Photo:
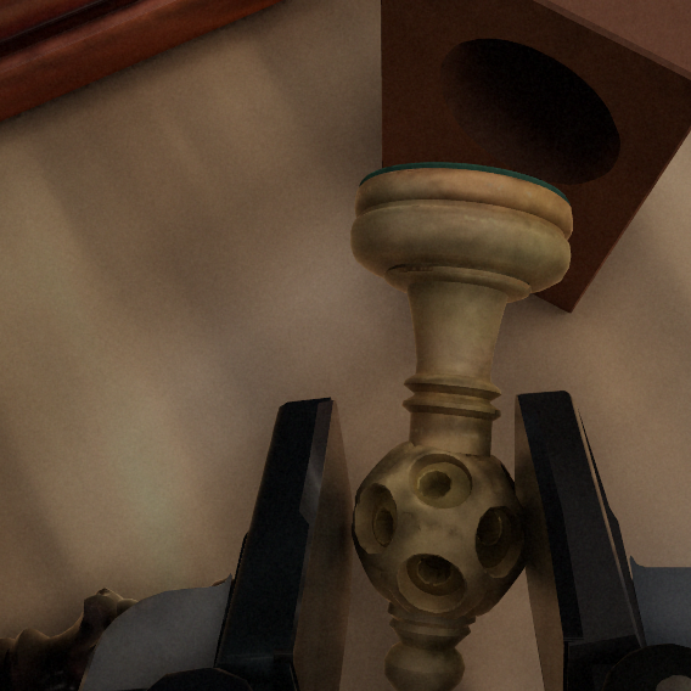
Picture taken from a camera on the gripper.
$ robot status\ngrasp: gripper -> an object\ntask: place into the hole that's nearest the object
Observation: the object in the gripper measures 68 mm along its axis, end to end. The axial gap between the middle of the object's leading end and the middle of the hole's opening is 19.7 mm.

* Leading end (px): (464, 197)
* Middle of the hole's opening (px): (526, 117)
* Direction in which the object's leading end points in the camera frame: [0.08, -0.99, 0.12]
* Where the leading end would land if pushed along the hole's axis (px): (533, 83)
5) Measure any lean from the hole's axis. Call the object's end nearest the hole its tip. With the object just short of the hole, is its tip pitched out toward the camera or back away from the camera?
Out toward the camera
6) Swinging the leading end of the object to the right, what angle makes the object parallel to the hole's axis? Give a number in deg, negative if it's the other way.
+25
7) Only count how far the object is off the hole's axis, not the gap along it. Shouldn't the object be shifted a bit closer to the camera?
No
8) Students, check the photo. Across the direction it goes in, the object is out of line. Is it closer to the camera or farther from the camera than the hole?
Closer
